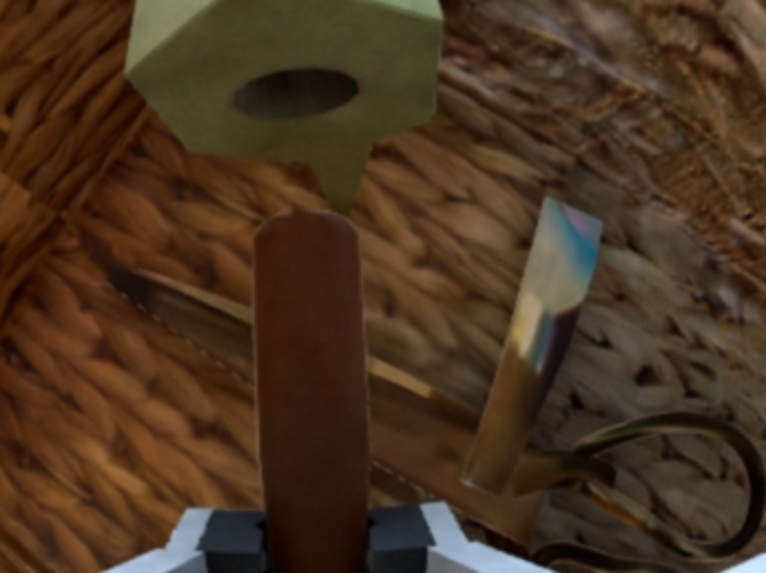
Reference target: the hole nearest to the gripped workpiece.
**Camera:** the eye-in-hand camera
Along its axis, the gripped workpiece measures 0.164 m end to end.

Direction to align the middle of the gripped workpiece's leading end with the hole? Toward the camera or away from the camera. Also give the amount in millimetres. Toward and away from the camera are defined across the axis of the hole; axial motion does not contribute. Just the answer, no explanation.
away, 4.3 mm
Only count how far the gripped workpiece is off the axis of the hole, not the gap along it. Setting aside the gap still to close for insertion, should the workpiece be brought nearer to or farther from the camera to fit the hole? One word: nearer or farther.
farther
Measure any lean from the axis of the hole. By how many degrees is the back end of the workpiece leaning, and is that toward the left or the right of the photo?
2°, toward the left.
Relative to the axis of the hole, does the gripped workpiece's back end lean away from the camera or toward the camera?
away
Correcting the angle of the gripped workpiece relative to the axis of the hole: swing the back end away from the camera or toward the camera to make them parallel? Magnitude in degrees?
toward, 15 deg
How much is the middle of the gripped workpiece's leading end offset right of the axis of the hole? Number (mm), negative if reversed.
+0.4
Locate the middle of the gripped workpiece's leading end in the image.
(304, 212)
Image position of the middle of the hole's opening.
(294, 95)
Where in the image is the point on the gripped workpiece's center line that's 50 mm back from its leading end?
(315, 515)
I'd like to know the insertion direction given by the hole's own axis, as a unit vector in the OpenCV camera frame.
[-0.07, -0.97, 0.22]
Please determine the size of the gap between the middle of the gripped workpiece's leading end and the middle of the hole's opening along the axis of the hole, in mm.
24.7 mm
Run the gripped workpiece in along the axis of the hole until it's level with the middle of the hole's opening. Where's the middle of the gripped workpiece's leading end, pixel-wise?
(295, 81)
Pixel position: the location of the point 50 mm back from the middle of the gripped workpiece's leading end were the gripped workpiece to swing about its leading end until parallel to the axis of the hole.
(326, 546)
